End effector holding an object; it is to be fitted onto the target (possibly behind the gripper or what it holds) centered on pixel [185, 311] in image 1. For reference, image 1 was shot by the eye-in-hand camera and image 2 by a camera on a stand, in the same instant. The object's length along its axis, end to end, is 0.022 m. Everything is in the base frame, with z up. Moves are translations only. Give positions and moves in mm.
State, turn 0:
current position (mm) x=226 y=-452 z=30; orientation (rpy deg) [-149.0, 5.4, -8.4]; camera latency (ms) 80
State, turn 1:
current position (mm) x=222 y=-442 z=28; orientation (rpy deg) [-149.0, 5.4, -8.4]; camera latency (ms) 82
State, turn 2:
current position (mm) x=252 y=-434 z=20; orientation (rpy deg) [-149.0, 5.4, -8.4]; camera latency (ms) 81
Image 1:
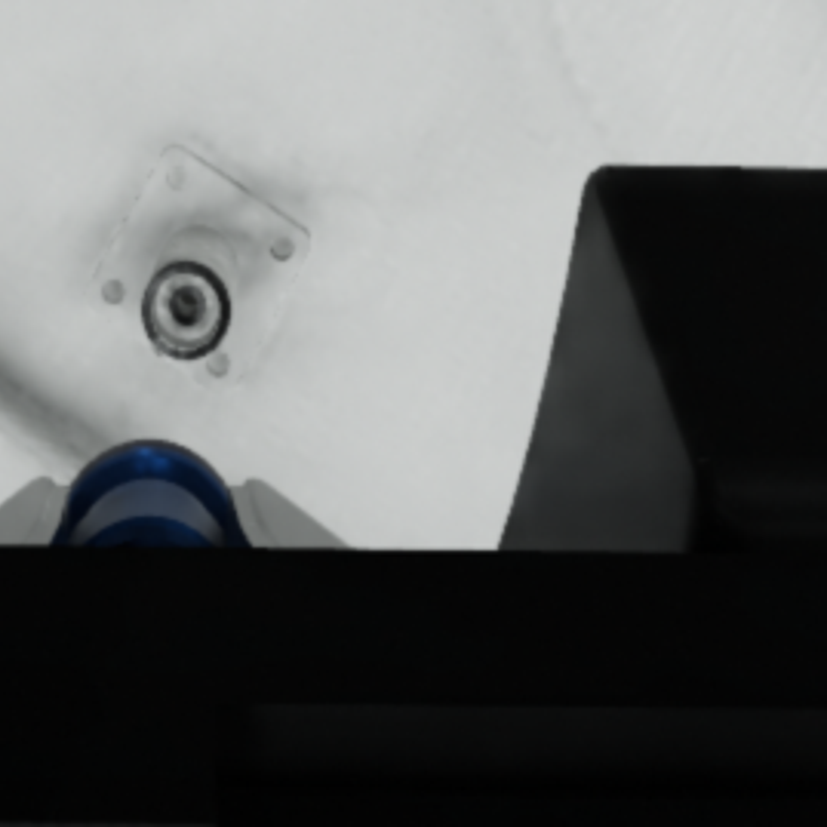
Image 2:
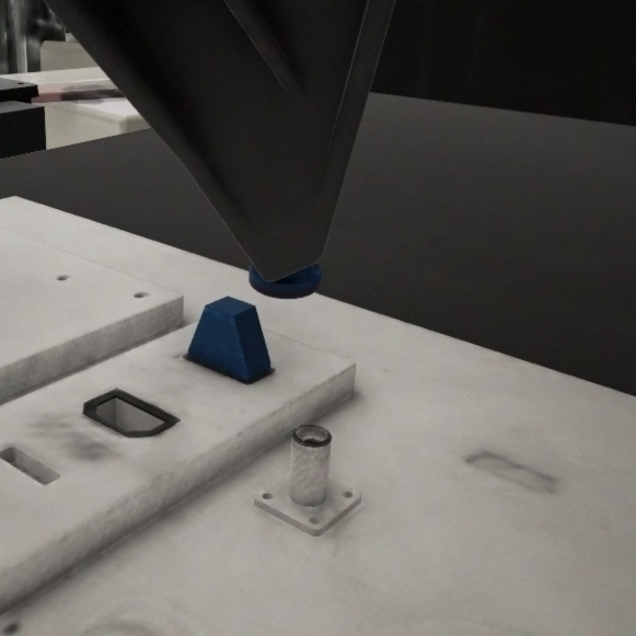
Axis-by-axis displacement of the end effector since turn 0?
x=26 y=18 z=-10
